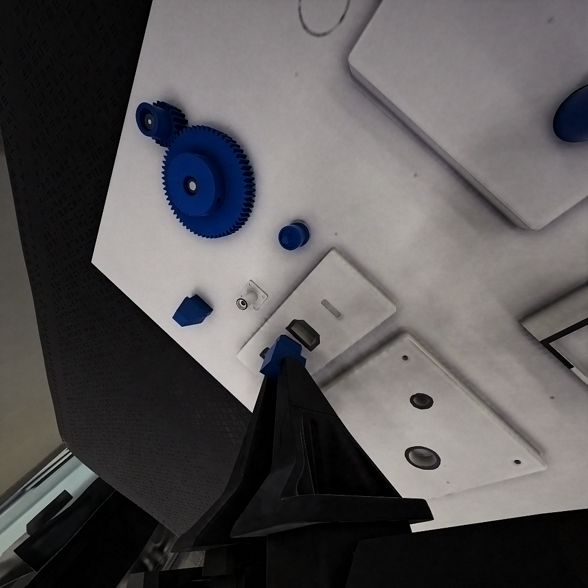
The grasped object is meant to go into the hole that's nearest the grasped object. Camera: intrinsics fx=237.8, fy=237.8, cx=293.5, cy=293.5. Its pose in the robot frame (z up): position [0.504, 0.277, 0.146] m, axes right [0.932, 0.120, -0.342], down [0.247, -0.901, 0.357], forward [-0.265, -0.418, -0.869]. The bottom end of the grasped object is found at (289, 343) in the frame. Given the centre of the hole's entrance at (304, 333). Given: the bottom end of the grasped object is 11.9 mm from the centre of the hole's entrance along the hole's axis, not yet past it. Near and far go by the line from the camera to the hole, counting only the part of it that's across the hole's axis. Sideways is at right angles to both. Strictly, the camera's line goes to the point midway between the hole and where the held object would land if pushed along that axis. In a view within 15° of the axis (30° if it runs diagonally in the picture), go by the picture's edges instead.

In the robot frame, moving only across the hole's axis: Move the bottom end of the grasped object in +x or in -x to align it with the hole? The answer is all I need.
+x
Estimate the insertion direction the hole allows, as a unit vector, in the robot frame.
[0.00, 0.00, -1.00]
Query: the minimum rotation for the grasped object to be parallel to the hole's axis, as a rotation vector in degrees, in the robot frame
[-7, -11, 0]
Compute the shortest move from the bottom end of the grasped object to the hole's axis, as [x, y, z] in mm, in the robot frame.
[5.7, 2.1, 0.0]
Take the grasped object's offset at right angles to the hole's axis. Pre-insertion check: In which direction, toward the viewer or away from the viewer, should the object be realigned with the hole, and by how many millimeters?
Toward the viewer, 4 mm
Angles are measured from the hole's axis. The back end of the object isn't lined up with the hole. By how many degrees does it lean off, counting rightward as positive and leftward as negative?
+13°
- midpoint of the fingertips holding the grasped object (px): (283, 366)
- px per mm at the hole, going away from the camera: 1.2
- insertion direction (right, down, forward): [0.34, -0.36, 0.87]
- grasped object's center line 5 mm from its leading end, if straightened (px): (287, 347)
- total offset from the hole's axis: 6 mm
